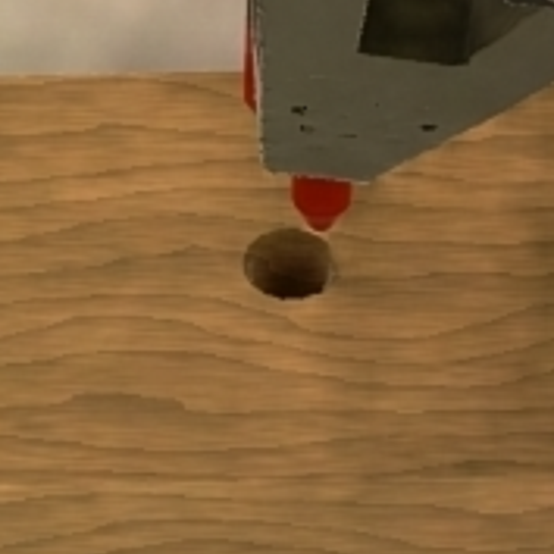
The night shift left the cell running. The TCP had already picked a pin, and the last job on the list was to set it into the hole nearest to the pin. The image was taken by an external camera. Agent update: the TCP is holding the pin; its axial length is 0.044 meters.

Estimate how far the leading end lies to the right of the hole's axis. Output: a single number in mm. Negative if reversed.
+3.1

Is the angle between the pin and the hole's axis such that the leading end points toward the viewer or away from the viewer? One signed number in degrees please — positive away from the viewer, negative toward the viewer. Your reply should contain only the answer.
+3
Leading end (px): (319, 222)
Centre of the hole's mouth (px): (290, 264)
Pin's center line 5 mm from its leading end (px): (321, 194)
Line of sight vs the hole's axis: 42°
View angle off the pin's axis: 39°
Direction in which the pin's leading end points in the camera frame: [0.01, 0.65, 0.76]
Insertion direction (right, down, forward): [0.00, 0.70, 0.72]
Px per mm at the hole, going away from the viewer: 6.5

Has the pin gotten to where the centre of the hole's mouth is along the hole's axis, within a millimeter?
No
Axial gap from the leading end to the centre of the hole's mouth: 7.1 mm
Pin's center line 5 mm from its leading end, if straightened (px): (321, 192)
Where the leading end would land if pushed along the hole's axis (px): (317, 263)
